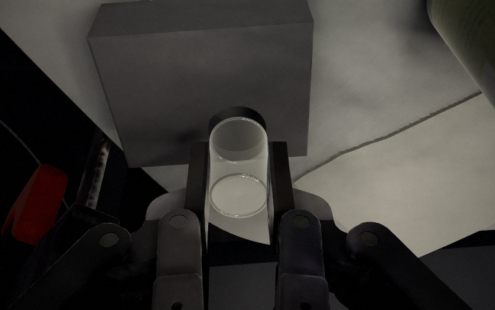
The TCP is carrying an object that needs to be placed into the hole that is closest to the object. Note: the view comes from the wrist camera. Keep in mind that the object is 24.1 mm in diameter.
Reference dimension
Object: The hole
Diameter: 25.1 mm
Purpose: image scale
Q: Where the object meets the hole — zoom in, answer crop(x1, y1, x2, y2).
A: crop(180, 70, 360, 250)
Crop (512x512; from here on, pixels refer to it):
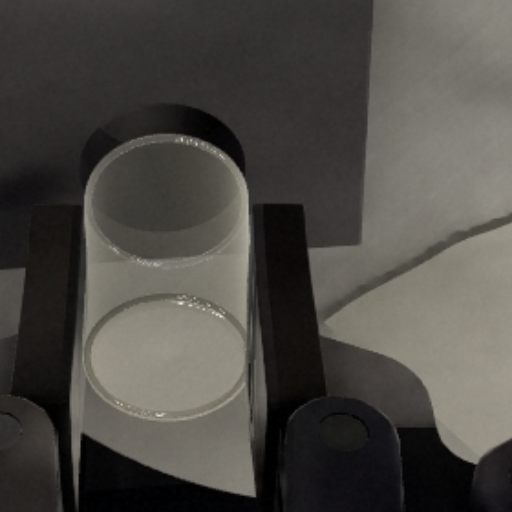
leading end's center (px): x=166, y=201
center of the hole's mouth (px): x=162, y=170
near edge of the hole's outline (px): x=159, y=103
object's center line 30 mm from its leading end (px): x=168, y=341
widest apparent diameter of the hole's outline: 166 px
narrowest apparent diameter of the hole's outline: 128 px
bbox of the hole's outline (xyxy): [79, 103, 245, 231]
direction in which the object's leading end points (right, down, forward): [-0.03, -0.62, 0.78]
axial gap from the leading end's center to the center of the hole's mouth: 7 mm
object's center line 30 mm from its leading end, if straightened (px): x=173, y=354
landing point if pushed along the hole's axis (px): x=165, y=172
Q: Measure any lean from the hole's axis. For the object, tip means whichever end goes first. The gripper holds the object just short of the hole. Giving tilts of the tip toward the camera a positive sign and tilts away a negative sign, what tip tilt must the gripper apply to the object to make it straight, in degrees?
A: +5°
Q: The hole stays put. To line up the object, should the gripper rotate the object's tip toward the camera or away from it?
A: Rotate the tip 5° toward the camera.
